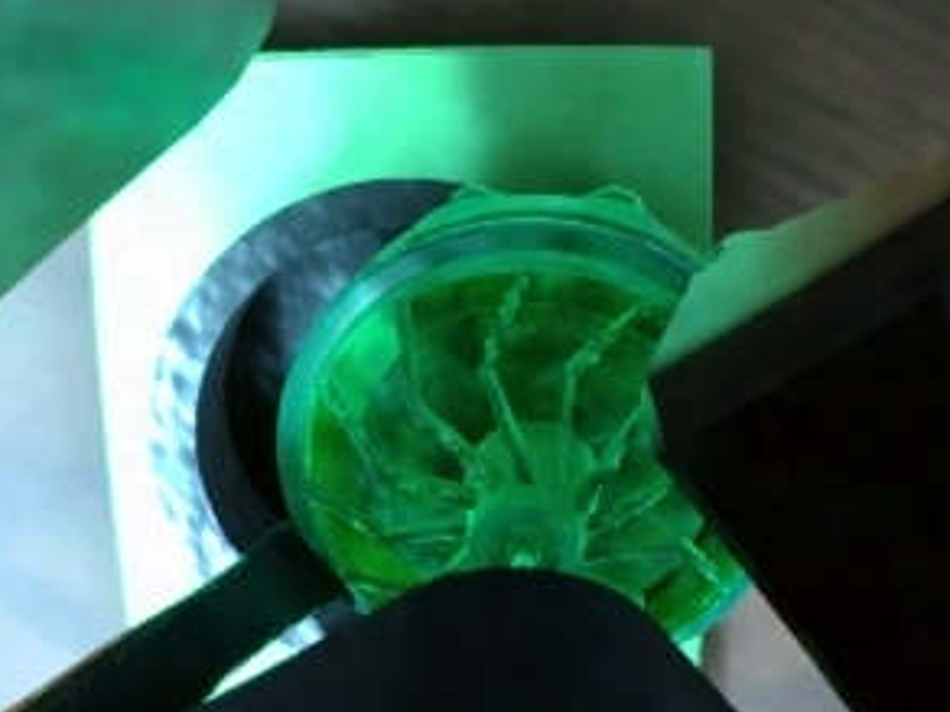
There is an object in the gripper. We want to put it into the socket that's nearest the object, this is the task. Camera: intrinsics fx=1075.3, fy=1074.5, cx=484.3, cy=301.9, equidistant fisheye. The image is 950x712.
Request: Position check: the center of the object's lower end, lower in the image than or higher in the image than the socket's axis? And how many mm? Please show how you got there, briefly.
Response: Leading end at [545, 385], socket at [406, 442]
Gap along the axis ≈ 7.3 mm
Pushed straight in, it lands at [538, 372]
Its miss has a component of 68.1 px toward the top of the picture
Scale that way ≈ 8.02 px/mm
Offset = 68.1 / 8.02 = 8.5 mm
=> 8.5 mm higher
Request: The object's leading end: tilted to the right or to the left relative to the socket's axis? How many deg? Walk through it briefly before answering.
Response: Leading end at [545, 385]
30 mm back along its center line: [527, 526]
If it were straight, that would be at [588, 460]
The difference has a component of 58.4 px to the left
At about 11.27 px/mm, that's 58.4 / 11.27 = 5.2 mm
Its rear end leans asin(5.2 / 30) = 10° that way, so its leading end points to the right
=> 10 degrees right
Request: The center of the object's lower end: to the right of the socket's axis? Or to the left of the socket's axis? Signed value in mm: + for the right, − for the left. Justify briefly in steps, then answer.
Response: Leading end at [545, 385], socket at [406, 442]
Gap along the axis ≈ 7.3 mm
Pushed straight in, it lands at [538, 372]
Its miss has a component of 131.7 px to the right
Scale that way ≈ 8.27 px/mm
Offset = 131.7 / 8.27 = 15.9 mm
=> +15.9
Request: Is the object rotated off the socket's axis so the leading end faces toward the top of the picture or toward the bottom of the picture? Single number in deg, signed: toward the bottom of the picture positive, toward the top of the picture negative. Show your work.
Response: Leading end at [545, 385]
30 mm back along its center line: [527, 526]
If it were straight, that would be at [588, 460]
The difference has a component of 68.8 px toward the bottom of the picture
At about 10.73 px/mm, that's 68.8 / 10.73 = 6.4 mm
Its rear end leans asin(6.4 / 30) = 12° that way, so its leading end points toward the top of the picture
=> -12
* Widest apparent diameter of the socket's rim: 425 px
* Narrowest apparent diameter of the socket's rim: 407 px
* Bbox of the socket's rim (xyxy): [195, 227, 619, 636]
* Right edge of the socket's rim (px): [619, 437]
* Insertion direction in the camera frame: [-0.07, -0.14, 0.99]
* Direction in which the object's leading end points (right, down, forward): [0.11, -0.35, 0.93]
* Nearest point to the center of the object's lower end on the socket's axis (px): [406, 459]
